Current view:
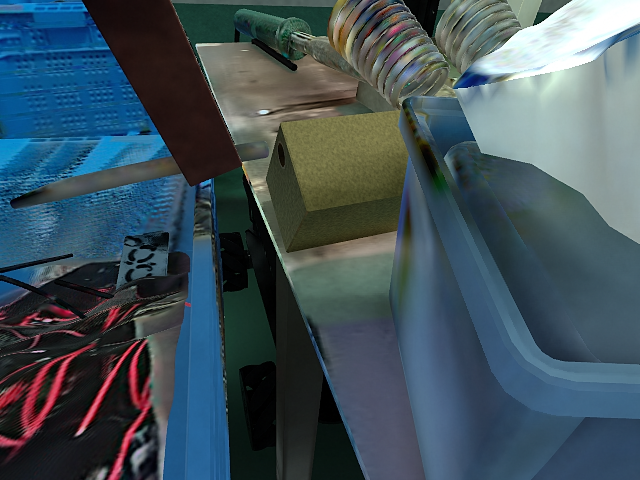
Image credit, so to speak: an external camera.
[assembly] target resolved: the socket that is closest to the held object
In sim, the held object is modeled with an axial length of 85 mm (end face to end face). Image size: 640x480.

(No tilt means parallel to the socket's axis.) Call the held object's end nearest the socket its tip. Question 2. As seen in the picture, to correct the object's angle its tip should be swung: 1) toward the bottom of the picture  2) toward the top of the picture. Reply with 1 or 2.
1
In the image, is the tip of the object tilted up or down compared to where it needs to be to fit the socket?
up
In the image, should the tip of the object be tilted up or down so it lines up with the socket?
down
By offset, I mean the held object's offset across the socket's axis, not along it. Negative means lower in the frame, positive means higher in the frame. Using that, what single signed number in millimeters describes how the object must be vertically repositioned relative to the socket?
-3.0 mm
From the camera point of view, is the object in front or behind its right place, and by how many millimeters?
In front, 2.1 mm
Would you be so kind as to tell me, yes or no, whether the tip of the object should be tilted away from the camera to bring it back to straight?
Yes
